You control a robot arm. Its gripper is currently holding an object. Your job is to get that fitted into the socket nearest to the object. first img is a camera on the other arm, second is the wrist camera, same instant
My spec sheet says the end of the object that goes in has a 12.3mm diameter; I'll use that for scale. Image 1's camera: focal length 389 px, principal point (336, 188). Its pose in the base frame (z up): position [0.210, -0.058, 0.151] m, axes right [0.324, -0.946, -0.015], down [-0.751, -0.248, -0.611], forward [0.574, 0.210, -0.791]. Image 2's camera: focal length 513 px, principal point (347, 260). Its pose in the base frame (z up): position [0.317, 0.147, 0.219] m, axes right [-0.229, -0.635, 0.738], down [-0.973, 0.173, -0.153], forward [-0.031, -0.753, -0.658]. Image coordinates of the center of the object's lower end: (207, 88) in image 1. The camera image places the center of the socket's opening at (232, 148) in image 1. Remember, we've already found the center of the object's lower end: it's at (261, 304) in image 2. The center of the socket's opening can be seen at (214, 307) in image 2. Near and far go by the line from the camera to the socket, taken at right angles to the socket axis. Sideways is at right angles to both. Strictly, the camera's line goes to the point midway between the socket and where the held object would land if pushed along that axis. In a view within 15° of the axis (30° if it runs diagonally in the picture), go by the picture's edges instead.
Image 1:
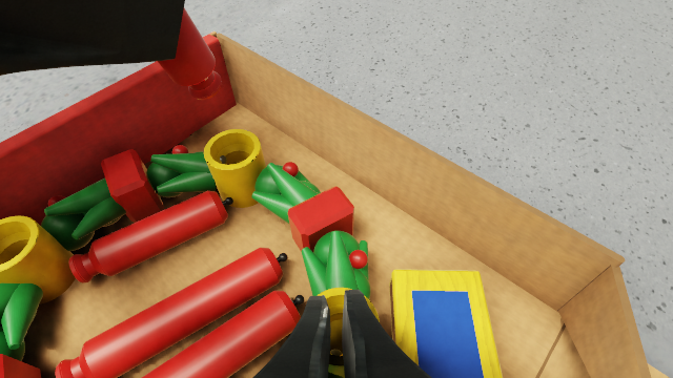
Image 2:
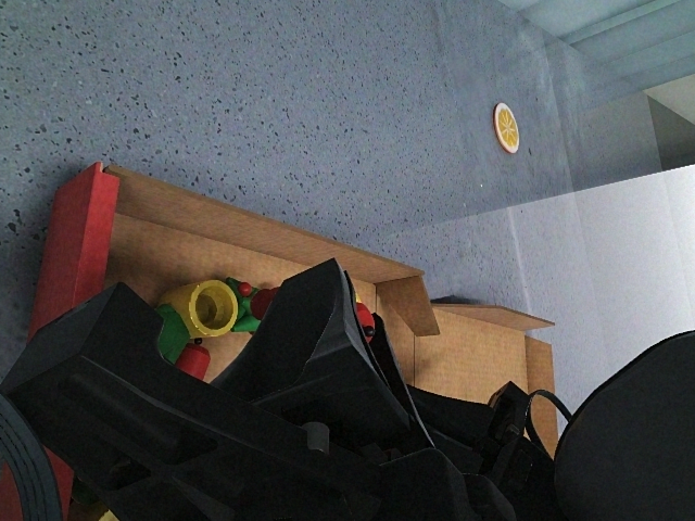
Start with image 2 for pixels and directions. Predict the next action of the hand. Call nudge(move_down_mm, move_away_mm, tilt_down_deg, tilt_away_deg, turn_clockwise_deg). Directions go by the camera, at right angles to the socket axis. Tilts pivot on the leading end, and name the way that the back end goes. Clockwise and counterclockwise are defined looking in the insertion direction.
nudge(-1.6, 0.7, -13, 5, 0)
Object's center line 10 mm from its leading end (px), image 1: (193, 67)
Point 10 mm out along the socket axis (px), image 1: (226, 131)
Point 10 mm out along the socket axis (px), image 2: (228, 305)
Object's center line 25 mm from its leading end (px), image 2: (303, 314)
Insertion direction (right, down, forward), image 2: [-0.74, 0.15, 0.66]
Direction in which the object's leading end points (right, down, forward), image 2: [-0.70, -0.09, 0.71]
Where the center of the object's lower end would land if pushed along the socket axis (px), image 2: (213, 311)
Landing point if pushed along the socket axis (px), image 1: (228, 150)
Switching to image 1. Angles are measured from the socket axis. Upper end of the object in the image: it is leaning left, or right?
left
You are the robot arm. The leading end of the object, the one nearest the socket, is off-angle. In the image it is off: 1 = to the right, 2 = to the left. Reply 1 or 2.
1
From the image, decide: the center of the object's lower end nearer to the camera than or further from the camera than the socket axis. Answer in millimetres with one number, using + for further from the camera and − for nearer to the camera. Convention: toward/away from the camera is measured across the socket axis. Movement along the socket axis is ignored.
-0.5
